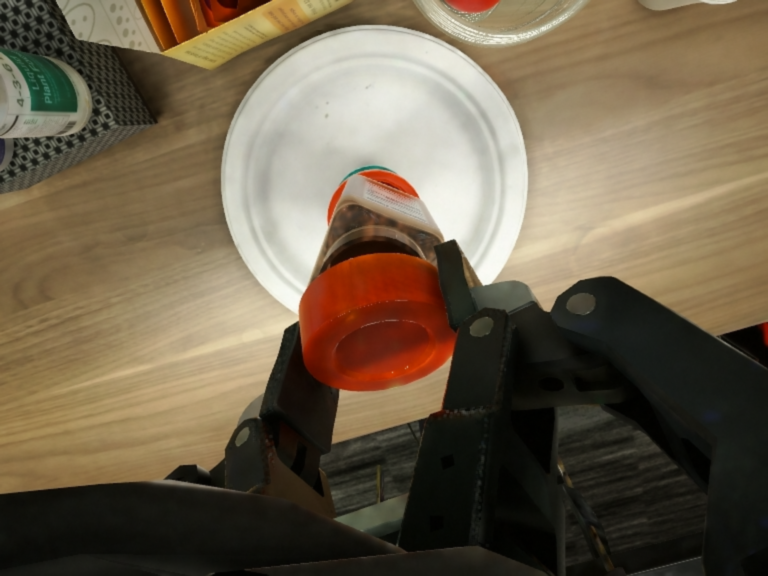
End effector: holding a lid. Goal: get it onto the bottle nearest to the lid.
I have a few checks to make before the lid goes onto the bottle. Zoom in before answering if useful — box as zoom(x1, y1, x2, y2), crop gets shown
zoom(240, 140, 480, 380)
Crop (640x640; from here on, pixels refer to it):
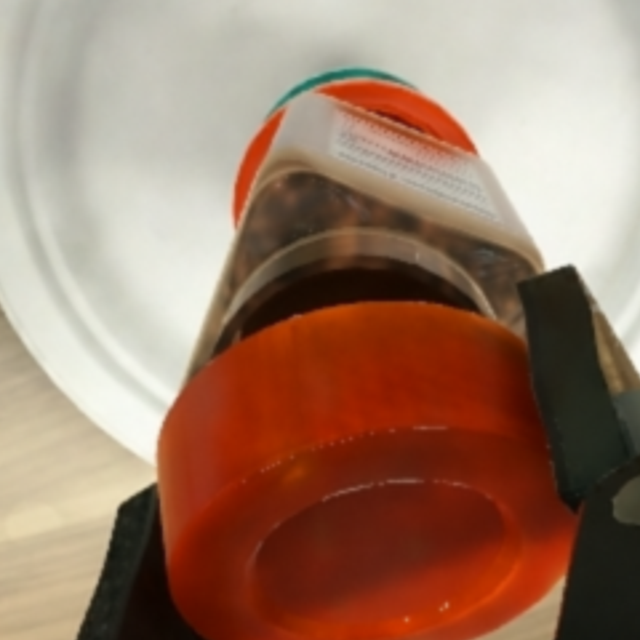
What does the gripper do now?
Swing the lid's back end 9.1° left and 28.6° toward the camera, pivoting on its leading end. Then slide it straight on.
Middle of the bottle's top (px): (359, 408)
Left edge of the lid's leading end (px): (156, 470)
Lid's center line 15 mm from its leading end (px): (382, 557)
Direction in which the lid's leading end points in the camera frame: [-0.17, -0.74, 0.64]
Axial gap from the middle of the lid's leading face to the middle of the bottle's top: 11.2 mm
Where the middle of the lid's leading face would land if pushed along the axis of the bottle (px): (359, 407)
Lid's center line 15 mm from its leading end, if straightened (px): (359, 503)
